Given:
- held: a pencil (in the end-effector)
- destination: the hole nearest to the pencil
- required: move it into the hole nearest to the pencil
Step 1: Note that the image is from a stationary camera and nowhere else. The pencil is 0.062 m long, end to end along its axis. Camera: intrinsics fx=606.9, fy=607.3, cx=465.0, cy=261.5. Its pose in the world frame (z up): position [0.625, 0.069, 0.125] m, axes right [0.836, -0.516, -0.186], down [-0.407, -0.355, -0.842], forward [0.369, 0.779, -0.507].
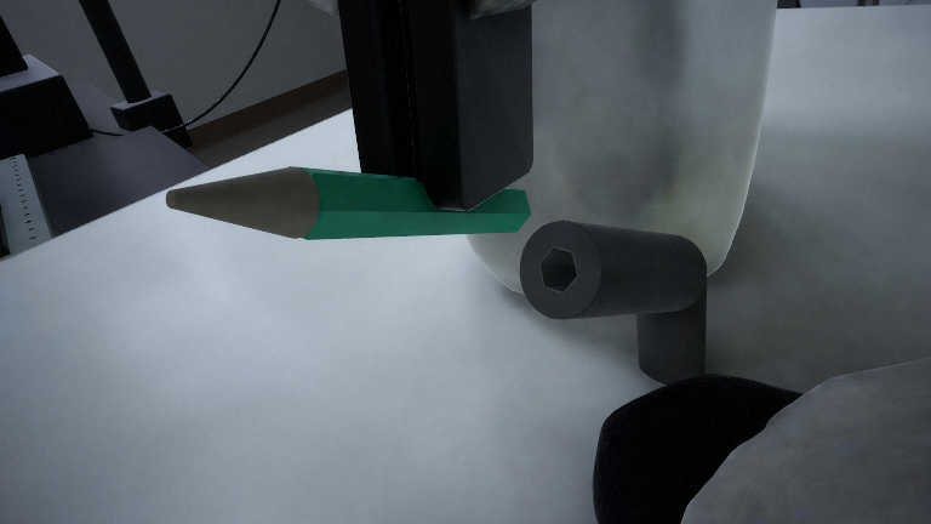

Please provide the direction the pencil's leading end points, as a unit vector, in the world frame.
[0.79, 0.39, -0.48]
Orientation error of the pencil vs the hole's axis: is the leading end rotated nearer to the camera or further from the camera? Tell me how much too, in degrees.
further, 10 degrees
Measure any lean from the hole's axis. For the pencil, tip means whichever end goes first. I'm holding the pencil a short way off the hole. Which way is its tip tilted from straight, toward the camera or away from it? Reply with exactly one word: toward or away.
away
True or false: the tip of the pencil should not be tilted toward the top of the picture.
True
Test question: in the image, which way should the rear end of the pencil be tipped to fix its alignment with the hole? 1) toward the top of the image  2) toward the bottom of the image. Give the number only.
1
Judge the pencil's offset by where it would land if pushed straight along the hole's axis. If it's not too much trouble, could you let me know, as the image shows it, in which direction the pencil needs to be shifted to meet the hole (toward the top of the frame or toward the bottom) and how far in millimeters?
Toward the bottom of the frame, 10.5 mm
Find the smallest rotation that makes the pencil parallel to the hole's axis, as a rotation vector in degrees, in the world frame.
[-6, 1, -9]
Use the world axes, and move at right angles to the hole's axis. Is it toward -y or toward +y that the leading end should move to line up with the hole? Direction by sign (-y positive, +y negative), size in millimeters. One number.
+1.3
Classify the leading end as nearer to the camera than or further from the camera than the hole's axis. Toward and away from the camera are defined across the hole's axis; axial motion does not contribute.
nearer
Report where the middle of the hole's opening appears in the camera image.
(558, 269)
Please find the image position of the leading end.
(511, 209)
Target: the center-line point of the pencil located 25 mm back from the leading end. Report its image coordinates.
(424, 206)
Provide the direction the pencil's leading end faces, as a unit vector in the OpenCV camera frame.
[0.55, -0.06, 0.83]
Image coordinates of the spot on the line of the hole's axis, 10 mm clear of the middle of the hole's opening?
(527, 269)
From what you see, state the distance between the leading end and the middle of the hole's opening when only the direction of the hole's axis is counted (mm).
18.1 mm
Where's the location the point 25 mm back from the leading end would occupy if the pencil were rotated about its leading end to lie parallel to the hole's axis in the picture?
(401, 193)
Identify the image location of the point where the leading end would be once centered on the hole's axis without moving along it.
(499, 268)
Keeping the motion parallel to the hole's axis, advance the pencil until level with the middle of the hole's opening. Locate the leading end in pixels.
(570, 217)
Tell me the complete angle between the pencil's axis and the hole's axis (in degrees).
11 degrees
